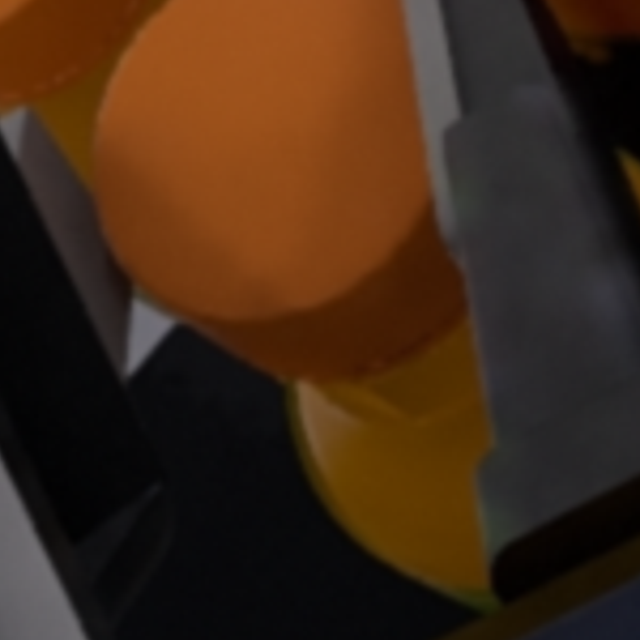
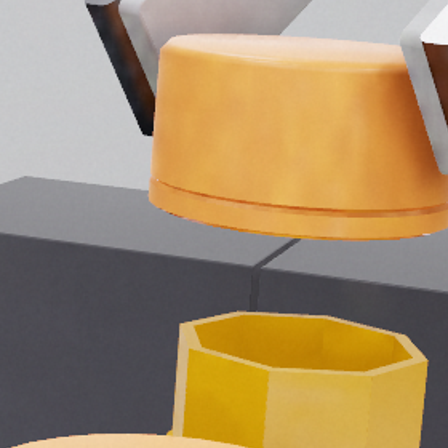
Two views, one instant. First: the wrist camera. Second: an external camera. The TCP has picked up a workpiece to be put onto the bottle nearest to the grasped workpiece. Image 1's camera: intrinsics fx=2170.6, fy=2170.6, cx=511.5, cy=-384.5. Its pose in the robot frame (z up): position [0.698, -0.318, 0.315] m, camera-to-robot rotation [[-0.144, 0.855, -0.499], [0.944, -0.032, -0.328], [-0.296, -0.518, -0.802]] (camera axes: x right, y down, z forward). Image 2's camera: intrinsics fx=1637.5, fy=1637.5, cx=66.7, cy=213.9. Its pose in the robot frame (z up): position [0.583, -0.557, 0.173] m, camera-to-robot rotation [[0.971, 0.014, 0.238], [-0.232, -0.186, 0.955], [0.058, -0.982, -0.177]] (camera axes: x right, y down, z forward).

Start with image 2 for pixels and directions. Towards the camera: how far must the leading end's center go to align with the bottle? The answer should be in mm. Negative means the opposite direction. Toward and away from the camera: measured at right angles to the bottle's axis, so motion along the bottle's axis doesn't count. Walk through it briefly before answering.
Image 2: leading end at (298, 212), bottle at (300, 341)
Image 1: leading end at (348, 190), bottle at (369, 236)
Let g be the gap along the axis, d the offset away from image 2's camera, and s the offset to the right in image 2
s ≈ -1.4 mm
In image 2 it looks 13.8 mm out along the axis: 0.97 g + 0.24 d = 13.8
In image 1 it looks 3.8 mm out along the axis: 0.45 g - 0.88 d - 0.14 s = 3.8
Solving: g = 13.5 mm, d = 2.8 mm
=> 2.8
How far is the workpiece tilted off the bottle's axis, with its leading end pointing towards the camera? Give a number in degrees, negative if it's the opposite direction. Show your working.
If it were straight, the workpiece would be seen about 80° from end-on
It's seen about 80° from end-on
Its tail end leans 80 - 80 = 0°
=> 0
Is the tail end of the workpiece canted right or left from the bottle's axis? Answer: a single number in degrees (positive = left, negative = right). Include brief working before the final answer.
Leading end at (298, 212)
10 mm back along its center line: (305, 120)
If it were straight, that would be at (305, 119)
The difference has a component of 0.0 px left
At about 9.46 px/mm, that's 0.0 / 9.46 = 0.0 mm
Its tail end leans asin(0.0 / 10) = 0° that way
=> 0
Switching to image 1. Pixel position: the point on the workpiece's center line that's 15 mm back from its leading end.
(281, 133)
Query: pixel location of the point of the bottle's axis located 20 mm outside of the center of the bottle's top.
(286, 167)
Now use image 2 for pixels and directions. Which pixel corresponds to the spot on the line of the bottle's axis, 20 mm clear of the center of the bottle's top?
(316, 157)
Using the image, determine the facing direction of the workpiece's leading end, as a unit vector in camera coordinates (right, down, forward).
[-0.06, 0.98, 0.18]
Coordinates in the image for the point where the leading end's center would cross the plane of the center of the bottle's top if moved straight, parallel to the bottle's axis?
(287, 333)
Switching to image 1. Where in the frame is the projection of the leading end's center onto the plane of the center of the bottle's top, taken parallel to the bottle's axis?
(401, 236)
